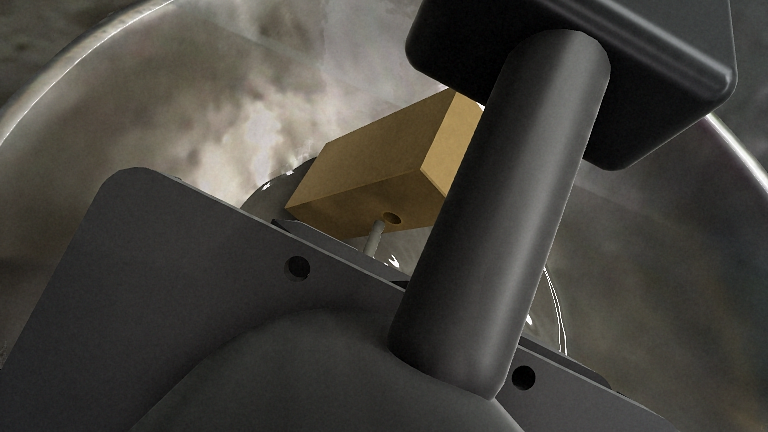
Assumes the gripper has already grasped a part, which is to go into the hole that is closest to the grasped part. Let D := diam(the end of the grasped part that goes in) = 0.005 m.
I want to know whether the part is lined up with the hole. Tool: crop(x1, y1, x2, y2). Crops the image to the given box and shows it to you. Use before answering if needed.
crop(340, 170, 440, 270)
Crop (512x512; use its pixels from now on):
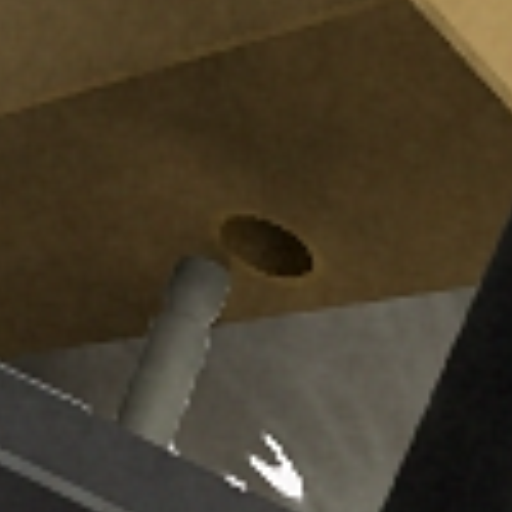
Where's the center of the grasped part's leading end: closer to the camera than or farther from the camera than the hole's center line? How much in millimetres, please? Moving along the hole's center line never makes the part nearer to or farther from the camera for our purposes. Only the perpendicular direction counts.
Farther, 4.6 mm
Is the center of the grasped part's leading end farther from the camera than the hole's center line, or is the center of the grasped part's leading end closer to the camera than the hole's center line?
Farther
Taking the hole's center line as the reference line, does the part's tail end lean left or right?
Right
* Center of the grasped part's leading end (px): (203, 271)
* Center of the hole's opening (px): (266, 247)
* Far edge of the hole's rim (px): (255, 268)
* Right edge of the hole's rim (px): (311, 269)
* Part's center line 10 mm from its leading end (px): (164, 373)
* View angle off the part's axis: 63 degrees
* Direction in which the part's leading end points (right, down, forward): [0.31, -0.83, 0.47]
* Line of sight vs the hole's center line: 61 degrees
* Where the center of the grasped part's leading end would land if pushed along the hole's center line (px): (213, 251)
